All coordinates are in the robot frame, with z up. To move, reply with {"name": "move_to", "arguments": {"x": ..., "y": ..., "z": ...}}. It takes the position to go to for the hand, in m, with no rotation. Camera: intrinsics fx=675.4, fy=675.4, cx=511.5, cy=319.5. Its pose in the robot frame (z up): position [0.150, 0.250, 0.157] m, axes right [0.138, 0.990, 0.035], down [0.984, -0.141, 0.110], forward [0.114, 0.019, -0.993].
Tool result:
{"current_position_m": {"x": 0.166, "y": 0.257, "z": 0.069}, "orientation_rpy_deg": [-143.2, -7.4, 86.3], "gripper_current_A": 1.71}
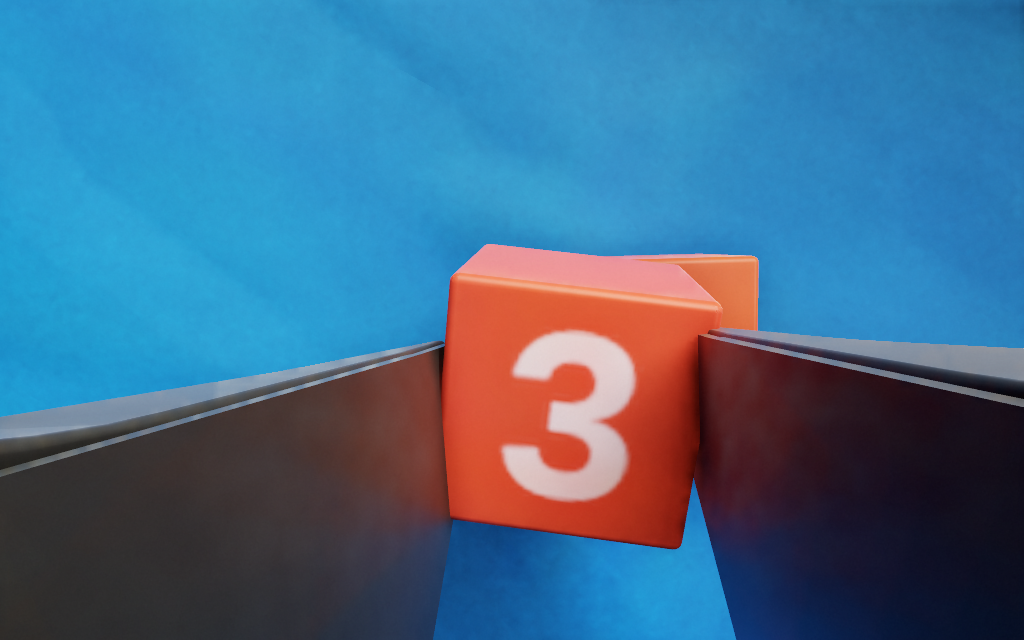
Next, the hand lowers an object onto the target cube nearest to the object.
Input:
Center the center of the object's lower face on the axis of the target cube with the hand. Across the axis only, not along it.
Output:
{"name": "move_to", "arguments": {"x": 0.169, "y": 0.274, "z": 0.069}}
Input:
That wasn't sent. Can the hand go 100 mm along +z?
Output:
{"name": "move_to", "arguments": {"x": 0.166, "y": 0.257, "z": 0.169}}
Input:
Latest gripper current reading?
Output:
1.71 A
